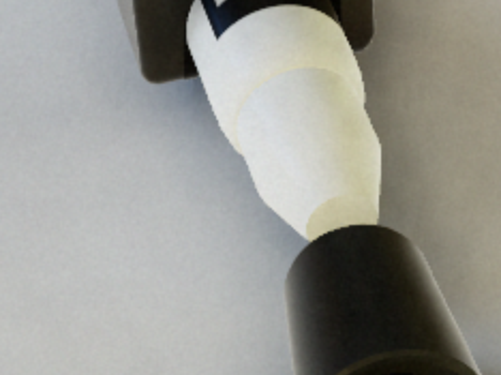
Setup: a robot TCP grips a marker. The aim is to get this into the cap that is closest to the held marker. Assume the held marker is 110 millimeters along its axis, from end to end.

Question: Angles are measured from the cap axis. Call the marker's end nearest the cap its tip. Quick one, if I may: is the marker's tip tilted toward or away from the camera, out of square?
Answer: Away
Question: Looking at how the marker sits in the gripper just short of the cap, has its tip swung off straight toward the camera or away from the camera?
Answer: Its tip has swung 5° away from the camera.
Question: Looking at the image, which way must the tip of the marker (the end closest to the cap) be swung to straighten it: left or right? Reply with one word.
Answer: left
